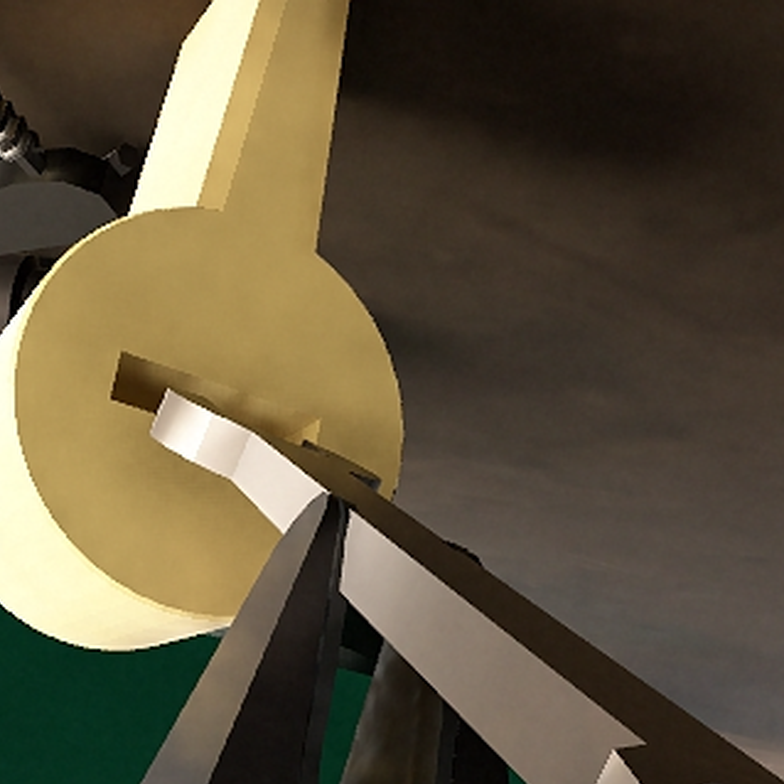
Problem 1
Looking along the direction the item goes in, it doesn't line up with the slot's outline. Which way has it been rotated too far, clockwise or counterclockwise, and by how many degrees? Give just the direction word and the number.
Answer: clockwise 4.6
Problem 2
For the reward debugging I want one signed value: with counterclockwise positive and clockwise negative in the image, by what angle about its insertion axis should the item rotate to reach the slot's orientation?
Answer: 4.6°
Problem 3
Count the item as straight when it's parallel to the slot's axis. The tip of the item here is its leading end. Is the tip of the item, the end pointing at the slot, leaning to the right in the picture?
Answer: Yes
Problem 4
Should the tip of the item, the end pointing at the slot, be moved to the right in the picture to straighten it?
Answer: No
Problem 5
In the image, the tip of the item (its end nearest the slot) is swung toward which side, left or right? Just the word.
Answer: right
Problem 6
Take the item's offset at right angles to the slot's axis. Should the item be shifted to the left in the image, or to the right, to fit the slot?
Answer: It should be shifted to the left.
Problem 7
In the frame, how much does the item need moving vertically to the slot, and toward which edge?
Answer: 4 mm, toward the top edge
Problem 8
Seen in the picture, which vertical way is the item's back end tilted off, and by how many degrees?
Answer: Down, 22.7°
